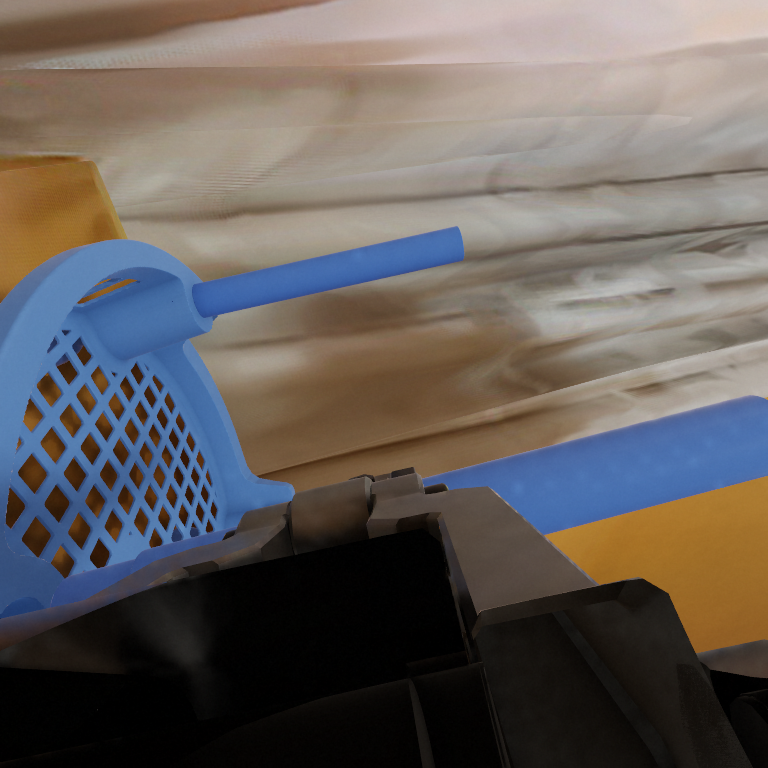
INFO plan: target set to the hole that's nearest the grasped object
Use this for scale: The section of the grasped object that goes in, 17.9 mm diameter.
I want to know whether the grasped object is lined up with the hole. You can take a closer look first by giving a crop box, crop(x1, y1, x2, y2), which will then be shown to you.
crop(0, 550, 200, 750)
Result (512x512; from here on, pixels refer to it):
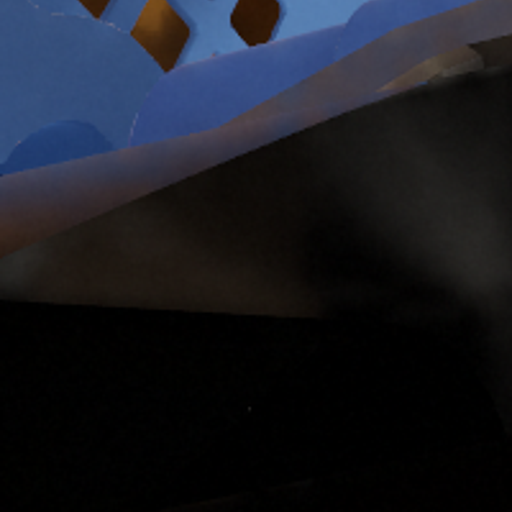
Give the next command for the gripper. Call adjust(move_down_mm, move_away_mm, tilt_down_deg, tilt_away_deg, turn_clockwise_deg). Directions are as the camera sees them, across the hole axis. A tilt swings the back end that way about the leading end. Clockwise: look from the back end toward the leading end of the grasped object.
adjust(3.2, 0.0, 2, -2, 0)
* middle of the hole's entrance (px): (58, 225)
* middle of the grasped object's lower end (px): (181, 162)
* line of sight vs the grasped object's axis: 57°
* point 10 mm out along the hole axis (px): (159, 202)
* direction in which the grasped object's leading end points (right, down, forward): [-0.97, 0.24, -0.05]
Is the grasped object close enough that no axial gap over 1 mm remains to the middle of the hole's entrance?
no
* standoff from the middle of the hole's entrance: 12 mm
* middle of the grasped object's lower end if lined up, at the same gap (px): (181, 198)
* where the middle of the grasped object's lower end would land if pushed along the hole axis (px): (60, 189)
